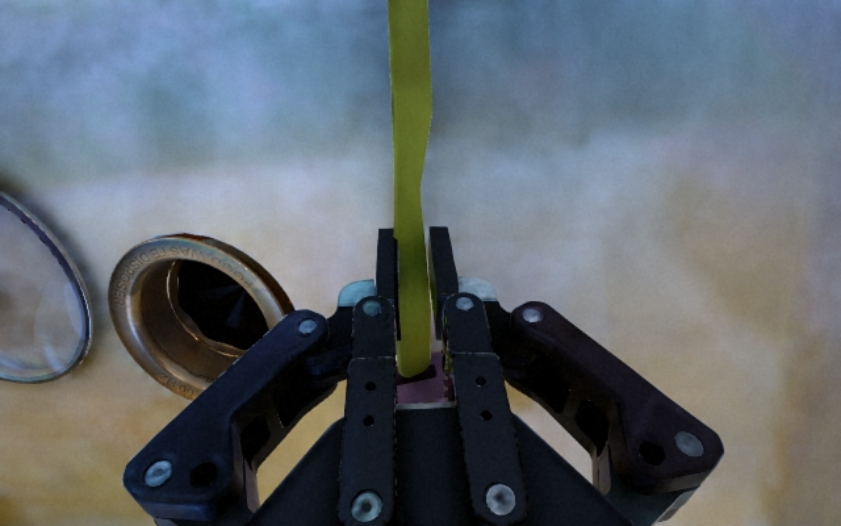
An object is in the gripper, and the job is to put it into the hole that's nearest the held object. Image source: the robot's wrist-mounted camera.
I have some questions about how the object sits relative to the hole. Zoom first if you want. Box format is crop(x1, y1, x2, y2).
crop(330, 230, 500, 400)
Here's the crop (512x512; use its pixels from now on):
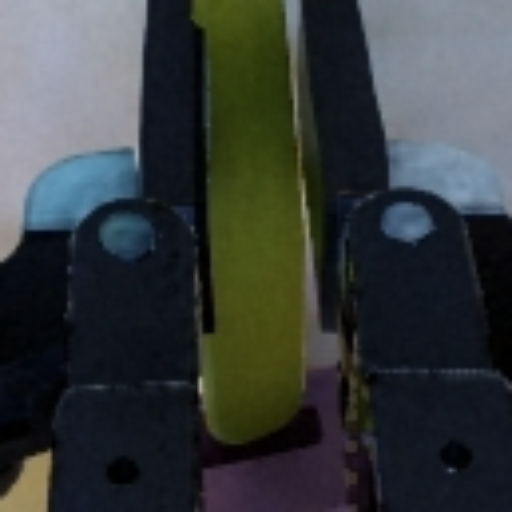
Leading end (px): (255, 434)
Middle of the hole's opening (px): (254, 437)
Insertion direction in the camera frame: [0.10, 0.71, 0.70]
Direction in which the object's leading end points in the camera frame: [0.02, 0.90, 0.43]
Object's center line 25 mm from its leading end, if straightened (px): (234, 327)
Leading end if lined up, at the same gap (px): (254, 434)
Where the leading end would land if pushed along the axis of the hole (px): (256, 438)

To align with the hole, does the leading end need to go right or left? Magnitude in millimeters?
0.2 mm left

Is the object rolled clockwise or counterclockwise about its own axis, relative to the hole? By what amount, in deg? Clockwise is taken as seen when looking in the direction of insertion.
19.7° counterclockwise

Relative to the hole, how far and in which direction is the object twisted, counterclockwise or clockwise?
It's twisted 19.7° counterclockwise.

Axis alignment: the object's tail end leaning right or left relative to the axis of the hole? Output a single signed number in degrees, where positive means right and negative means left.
7.6

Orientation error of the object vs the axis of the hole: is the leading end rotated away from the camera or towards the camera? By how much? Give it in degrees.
18.2° towards

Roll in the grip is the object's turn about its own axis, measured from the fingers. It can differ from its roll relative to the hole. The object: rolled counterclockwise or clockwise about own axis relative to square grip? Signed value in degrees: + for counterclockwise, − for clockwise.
25.4
